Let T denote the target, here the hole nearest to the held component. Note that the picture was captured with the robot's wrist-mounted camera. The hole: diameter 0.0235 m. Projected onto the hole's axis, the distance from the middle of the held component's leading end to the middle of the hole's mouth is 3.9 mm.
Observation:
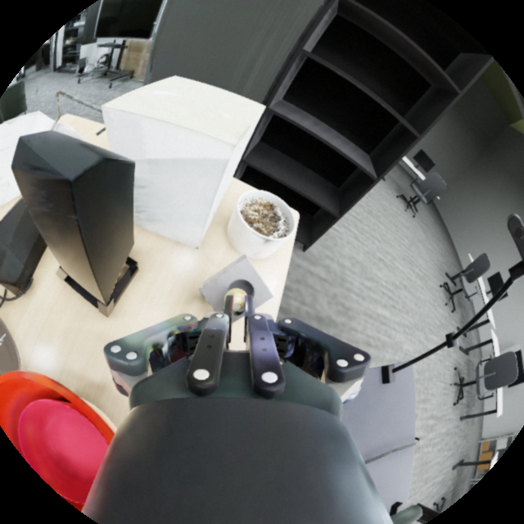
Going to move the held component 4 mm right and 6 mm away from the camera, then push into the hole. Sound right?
Not yet. That move goes the wrong way. Move the held component 4 mm right and 6 mm toward the camera. Then push it straight in.
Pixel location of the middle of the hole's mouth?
(240, 292)
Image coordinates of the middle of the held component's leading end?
(236, 300)
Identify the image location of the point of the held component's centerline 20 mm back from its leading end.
(236, 307)
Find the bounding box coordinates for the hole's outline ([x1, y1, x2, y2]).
[227, 279, 254, 305]
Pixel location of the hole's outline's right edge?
(254, 292)
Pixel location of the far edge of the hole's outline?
(240, 305)
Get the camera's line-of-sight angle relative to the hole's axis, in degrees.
16°
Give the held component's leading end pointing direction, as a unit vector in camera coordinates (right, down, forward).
[-0.12, -0.11, 0.99]
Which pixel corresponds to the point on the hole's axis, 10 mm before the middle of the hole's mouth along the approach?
(241, 296)
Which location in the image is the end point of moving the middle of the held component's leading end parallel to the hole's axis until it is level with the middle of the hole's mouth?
(236, 298)
